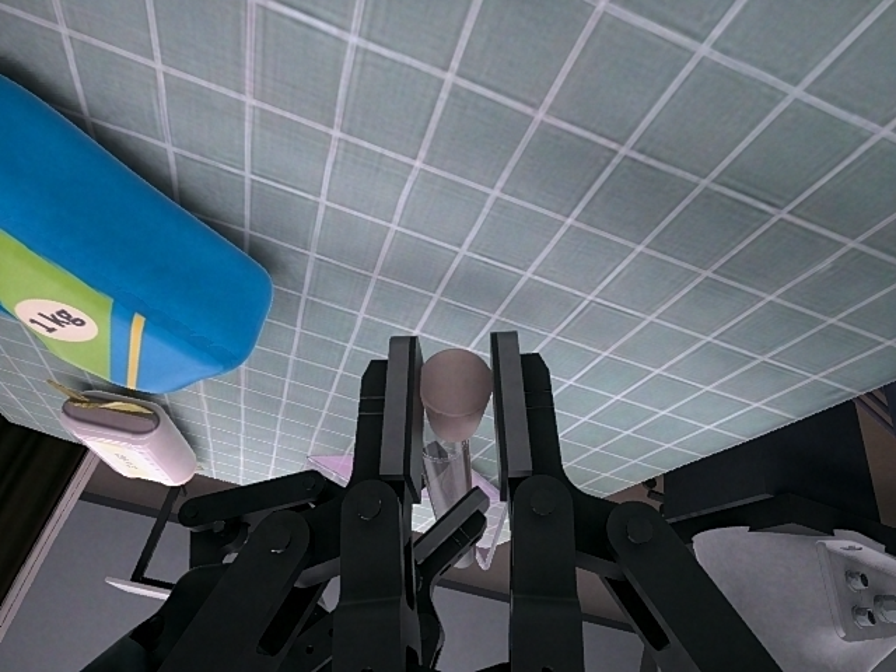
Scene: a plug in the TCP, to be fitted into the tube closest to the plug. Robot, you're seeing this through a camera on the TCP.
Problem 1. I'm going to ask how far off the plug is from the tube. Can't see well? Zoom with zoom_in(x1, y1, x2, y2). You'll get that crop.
zoom_in(360, 340, 530, 510)
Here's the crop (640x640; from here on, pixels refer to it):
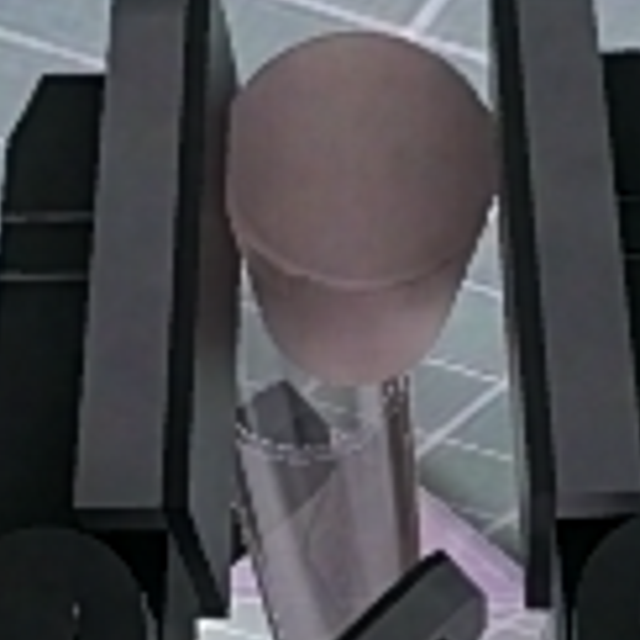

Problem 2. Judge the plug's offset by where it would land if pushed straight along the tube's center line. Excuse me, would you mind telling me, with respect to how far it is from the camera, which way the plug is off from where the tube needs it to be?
Too near the camera

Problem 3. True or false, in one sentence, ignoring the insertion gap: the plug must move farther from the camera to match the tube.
True, it must move farther from the camera.

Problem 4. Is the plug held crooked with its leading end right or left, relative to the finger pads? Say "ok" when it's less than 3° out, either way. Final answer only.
Left

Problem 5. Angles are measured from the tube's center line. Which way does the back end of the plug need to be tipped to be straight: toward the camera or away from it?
The back end needs to be tipped away from the camera.

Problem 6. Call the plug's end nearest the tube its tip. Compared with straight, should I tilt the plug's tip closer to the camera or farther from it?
Closer to the camera.

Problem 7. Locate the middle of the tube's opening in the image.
(302,354)

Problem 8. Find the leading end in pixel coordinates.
(354,294)

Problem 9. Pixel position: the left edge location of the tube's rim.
(208,368)

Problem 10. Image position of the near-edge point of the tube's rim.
(314,444)

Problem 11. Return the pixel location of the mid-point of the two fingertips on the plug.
(360,128)

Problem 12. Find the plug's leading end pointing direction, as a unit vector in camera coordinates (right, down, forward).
[0.00, 0.48, 0.88]

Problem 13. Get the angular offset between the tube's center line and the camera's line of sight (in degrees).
23°

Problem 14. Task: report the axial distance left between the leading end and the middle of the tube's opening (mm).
20.3 mm

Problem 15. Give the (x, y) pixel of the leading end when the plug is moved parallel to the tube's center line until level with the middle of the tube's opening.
(364,389)
